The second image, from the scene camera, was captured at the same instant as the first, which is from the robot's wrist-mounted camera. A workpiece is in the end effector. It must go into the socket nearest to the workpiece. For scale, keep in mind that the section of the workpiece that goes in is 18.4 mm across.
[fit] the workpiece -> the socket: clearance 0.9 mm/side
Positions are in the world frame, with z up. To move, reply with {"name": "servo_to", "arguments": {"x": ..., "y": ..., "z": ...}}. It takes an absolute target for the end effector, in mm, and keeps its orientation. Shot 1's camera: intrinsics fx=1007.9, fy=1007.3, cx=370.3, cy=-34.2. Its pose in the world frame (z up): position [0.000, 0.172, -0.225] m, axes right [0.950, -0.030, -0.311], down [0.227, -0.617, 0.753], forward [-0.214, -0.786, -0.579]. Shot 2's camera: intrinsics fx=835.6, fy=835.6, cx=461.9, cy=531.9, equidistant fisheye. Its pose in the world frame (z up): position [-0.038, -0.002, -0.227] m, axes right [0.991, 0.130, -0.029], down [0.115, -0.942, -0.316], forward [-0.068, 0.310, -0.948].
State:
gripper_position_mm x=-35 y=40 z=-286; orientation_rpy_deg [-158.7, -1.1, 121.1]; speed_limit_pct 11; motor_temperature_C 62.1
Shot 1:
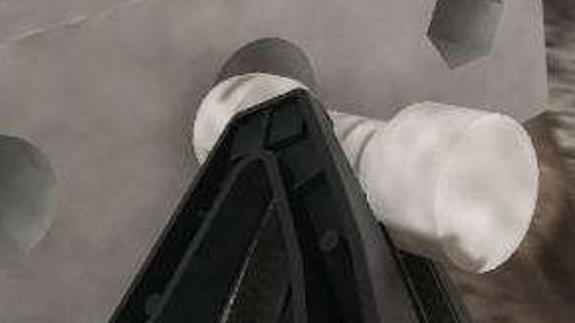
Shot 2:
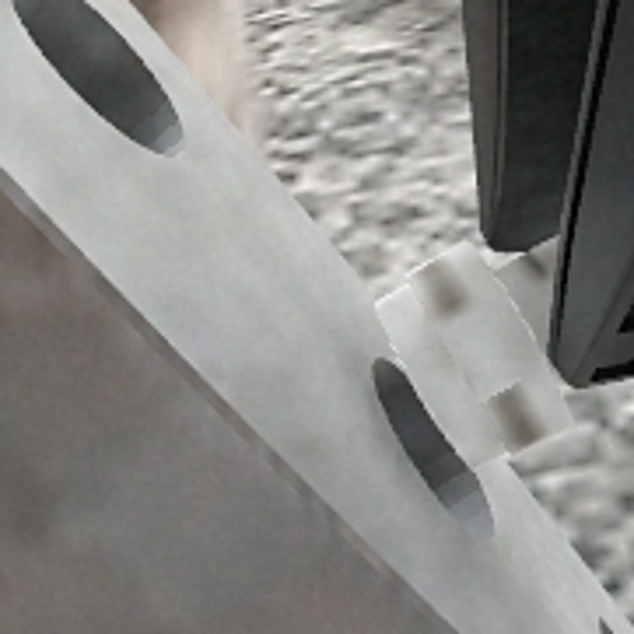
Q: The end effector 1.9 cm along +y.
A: {"name": "servo_to", "arguments": {"x": -35, "y": 59, "z": -286}}

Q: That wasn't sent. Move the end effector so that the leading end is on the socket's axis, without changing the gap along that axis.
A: {"name": "servo_to", "arguments": {"x": -32, "y": 39, "z": -292}}
